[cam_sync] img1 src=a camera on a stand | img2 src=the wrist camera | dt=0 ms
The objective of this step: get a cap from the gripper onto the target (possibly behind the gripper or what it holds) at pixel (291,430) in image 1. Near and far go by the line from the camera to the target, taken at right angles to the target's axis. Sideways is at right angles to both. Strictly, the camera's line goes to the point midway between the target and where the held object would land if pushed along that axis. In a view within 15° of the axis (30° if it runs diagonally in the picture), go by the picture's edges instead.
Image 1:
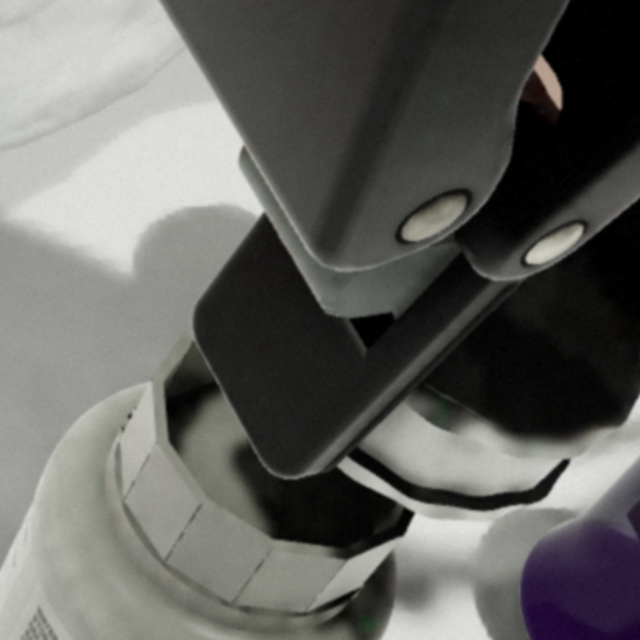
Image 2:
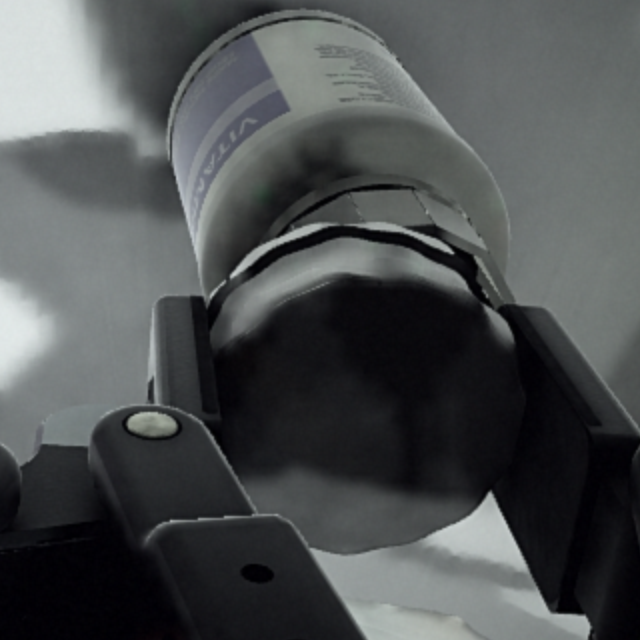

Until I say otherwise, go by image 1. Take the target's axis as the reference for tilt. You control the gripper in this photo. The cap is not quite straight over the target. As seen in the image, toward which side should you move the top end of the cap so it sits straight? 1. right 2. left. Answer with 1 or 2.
2
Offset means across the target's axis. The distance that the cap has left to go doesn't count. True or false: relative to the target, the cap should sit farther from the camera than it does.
False
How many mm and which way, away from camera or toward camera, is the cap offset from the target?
7.3 mm away from the camera.
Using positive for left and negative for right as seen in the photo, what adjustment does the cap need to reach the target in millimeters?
+6.7 mm
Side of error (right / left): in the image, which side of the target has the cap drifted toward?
Right
